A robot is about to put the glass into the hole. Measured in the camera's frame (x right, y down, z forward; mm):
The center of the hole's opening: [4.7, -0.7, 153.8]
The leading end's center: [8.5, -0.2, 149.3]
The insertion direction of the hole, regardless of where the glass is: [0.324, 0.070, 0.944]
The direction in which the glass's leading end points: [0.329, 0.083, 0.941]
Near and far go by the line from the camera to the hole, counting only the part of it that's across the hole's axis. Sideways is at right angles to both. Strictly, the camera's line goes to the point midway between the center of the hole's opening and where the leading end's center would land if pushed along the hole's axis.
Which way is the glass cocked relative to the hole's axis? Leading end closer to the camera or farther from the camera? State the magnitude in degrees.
0 degrees
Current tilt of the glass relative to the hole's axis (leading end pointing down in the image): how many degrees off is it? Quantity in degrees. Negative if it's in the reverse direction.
1
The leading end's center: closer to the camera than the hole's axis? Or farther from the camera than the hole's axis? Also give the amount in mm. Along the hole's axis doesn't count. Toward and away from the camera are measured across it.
Closer, 5.1 mm
